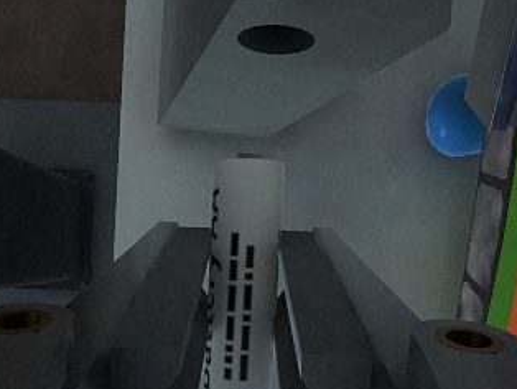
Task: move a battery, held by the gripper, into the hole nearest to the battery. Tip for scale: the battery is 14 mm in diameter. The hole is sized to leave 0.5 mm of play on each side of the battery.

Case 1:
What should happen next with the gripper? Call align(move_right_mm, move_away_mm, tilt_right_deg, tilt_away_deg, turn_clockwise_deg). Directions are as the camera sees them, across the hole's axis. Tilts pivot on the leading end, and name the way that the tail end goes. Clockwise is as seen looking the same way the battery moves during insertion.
align(3.8, -3.0, 0, -6, 0)
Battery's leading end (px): (250, 154)
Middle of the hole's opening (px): (275, 40)
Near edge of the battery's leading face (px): (249, 151)
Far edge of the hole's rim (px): (274, 54)
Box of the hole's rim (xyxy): [237, 24, 314, 54]
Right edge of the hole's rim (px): (314, 42)
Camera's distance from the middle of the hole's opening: 11.9 cm
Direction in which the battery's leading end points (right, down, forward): [0.05, -0.99, -0.10]
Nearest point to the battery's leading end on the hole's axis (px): (269, 152)
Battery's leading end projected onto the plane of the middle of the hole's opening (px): (256, 45)
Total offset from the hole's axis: 4.9 mm
